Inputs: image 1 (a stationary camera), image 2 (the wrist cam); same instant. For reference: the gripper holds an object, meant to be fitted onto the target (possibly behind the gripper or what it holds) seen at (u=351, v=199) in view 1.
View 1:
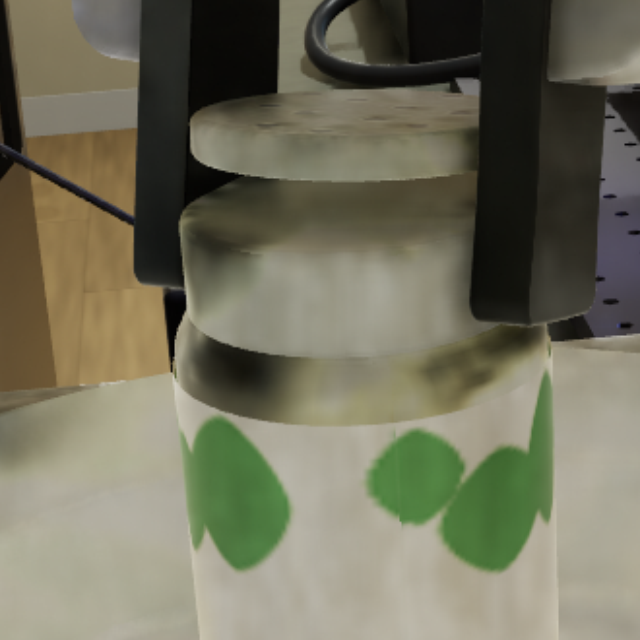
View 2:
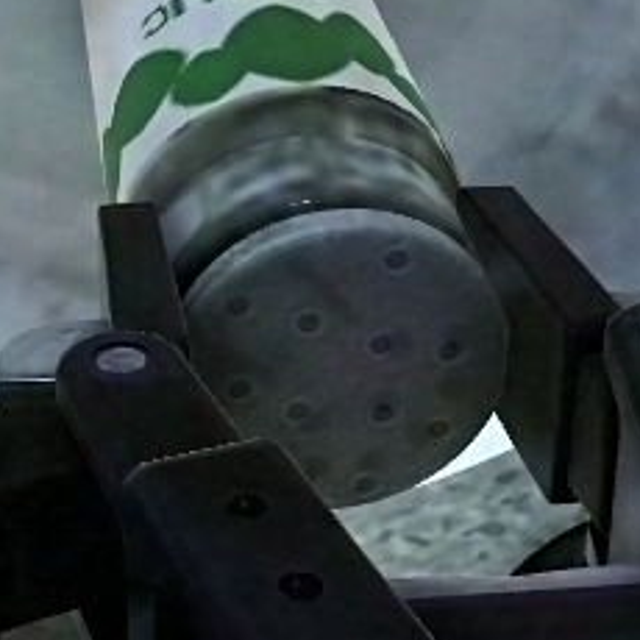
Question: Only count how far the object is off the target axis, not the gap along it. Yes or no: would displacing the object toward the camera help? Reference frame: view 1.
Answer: Yes
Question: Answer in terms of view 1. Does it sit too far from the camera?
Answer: Yes.
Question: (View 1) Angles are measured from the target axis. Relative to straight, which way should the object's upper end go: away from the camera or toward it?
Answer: Its upper end should go toward the camera.
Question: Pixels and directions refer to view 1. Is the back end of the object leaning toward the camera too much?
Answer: No
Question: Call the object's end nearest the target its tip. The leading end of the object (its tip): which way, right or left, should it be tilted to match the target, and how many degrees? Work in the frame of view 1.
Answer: Right, 3°
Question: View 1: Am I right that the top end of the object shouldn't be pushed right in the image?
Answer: Yes
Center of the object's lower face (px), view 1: [357, 153]
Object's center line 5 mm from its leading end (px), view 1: [356, 110]
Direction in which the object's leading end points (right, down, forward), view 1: [0.01, 0.96, 0.29]
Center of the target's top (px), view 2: [320, 335]
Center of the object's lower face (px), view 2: [331, 352]
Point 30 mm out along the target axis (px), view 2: [383, 539]
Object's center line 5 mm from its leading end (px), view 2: [340, 379]
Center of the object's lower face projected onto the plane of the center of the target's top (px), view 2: [321, 322]
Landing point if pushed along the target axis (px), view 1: [359, 195]
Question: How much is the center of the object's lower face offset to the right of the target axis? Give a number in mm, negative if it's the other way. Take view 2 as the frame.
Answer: 0.5
